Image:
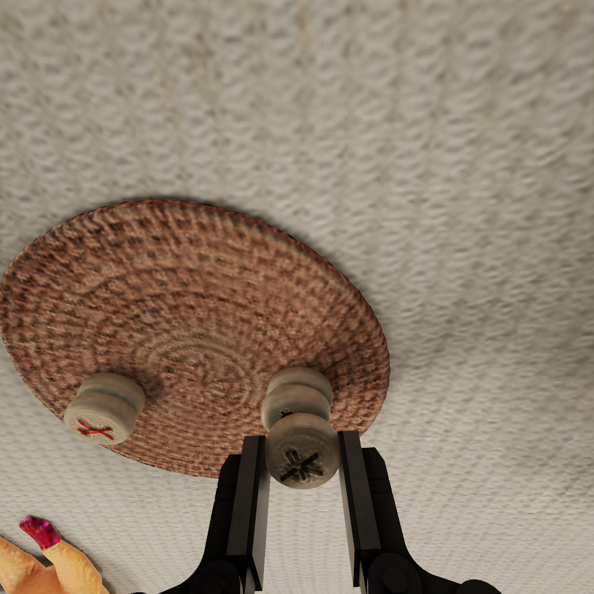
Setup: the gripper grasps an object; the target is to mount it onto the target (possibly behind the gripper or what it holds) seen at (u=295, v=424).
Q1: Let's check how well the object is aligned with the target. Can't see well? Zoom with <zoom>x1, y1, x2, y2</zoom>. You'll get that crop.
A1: <zoom>220, 340, 400, 520</zoom>
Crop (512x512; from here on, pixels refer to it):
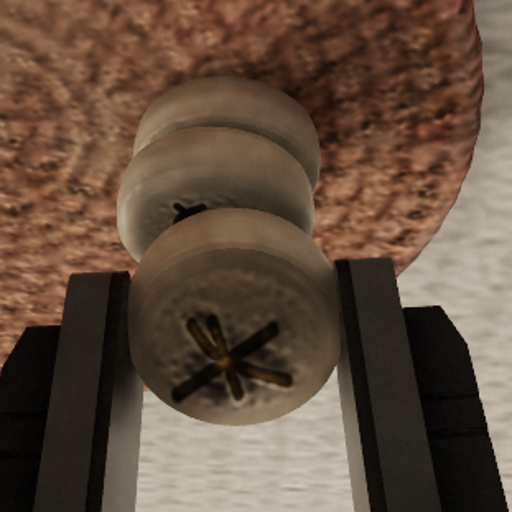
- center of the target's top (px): (213, 239)
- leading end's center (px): (234, 292)
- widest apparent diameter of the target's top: 193 px
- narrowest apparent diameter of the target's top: 114 px
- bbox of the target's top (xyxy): [117, 179, 309, 295]
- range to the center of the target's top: 14.1 cm
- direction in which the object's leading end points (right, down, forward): [0.01, -0.26, 0.97]
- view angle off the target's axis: 56°
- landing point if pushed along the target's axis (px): (236, 242)
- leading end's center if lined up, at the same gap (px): (210, 289)
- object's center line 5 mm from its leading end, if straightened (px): (232, 330)
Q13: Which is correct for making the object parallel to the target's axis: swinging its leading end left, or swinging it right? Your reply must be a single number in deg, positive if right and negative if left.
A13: 1
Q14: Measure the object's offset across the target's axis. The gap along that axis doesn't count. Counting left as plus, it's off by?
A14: -3 mm
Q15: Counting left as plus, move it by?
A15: 3 mm
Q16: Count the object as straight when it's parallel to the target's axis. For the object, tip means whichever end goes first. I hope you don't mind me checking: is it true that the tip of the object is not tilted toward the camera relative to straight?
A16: Yes
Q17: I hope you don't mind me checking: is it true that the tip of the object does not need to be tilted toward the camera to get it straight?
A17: No
